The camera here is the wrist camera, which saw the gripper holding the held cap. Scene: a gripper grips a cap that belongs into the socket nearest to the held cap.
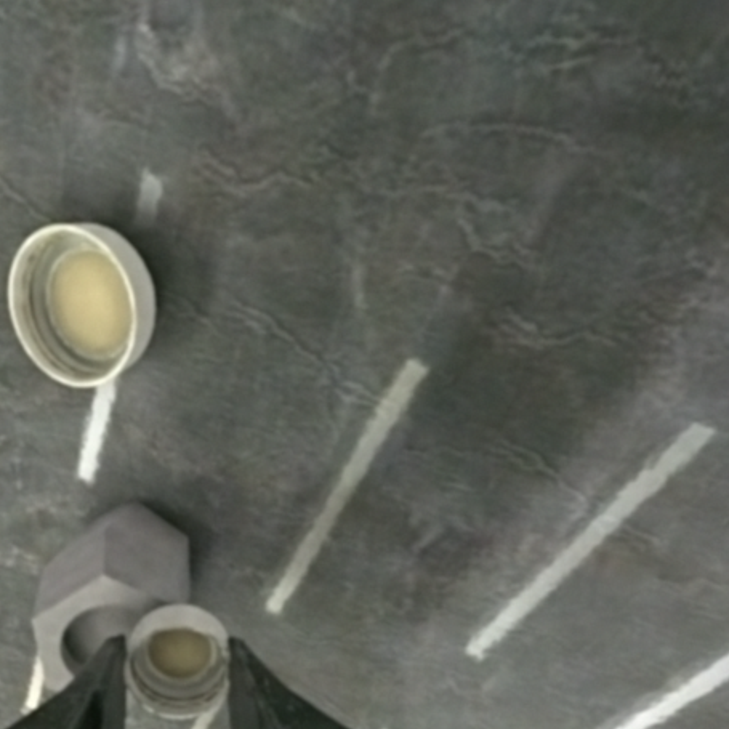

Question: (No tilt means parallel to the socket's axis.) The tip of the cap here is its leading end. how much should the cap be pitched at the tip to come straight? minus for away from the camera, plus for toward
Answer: +5°
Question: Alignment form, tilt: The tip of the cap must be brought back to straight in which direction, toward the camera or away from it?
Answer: The tip must be brought back 5° toward the camera.
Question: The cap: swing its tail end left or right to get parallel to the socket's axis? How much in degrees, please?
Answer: Right, 6 degrees
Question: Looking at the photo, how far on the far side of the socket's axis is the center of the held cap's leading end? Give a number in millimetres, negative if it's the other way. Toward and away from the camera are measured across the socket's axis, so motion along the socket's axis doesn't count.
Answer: -0.4
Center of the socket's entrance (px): (112,649)
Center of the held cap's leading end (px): (179,648)
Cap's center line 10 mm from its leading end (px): (179,666)
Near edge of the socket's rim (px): (106,604)
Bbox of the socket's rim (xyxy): [59, 604, 163, 689]
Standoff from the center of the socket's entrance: 3.4 mm
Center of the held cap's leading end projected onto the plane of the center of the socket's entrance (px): (178,642)
